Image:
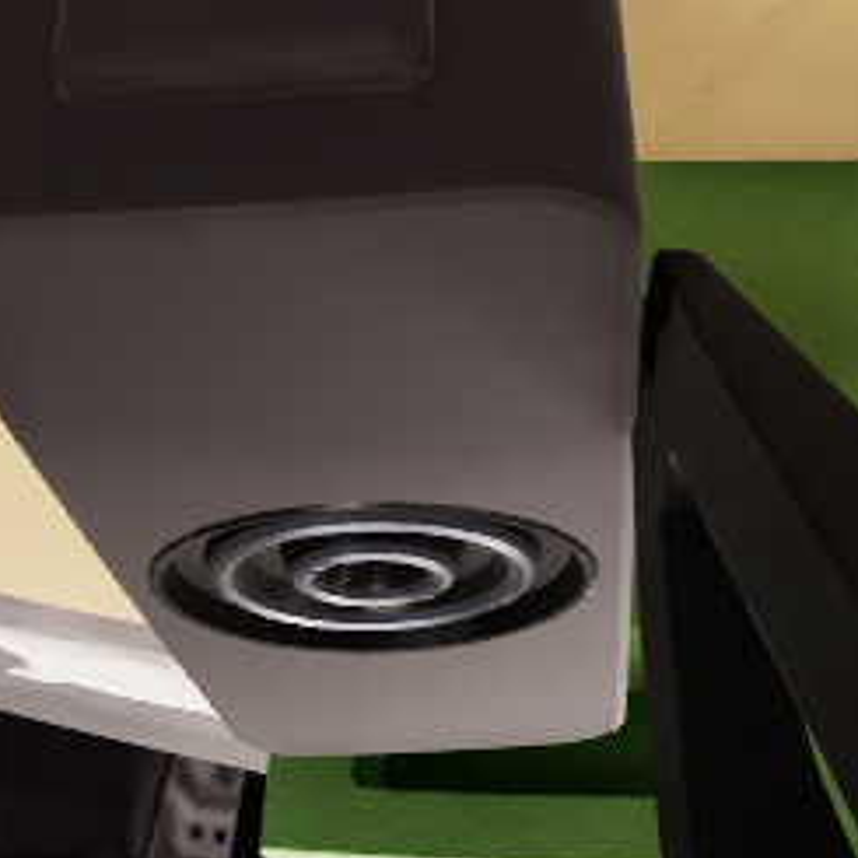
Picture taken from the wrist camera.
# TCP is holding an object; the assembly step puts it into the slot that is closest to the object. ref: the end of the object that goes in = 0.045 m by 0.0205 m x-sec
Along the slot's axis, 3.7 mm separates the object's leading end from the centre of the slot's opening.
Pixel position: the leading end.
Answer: [432, 674]
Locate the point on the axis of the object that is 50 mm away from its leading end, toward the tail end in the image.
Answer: [386, 536]
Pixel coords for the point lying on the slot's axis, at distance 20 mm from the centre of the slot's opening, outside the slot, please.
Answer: [544, 669]
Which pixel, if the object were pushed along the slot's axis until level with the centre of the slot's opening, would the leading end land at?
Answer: [435, 682]
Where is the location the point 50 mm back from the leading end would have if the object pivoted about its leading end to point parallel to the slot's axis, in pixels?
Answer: [392, 546]
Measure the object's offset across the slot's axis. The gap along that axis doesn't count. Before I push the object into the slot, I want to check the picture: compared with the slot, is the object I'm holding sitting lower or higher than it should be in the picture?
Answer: higher
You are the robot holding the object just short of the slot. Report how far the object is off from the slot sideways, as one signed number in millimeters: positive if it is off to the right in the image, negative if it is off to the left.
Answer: -13.4 mm
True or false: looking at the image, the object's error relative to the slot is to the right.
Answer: False
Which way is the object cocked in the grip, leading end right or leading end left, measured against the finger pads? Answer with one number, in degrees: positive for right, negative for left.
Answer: 8
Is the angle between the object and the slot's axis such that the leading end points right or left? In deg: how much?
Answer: Right, 1°
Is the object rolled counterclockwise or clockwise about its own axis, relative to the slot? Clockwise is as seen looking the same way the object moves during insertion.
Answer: Counterclockwise
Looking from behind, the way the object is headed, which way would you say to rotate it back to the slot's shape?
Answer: Clockwise.
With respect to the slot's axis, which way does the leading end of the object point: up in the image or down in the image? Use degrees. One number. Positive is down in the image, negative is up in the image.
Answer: 1
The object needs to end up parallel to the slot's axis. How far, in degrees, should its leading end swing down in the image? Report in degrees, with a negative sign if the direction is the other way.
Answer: -1
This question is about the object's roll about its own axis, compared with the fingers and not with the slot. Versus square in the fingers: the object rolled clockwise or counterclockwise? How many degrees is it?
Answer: Counterclockwise, 3°
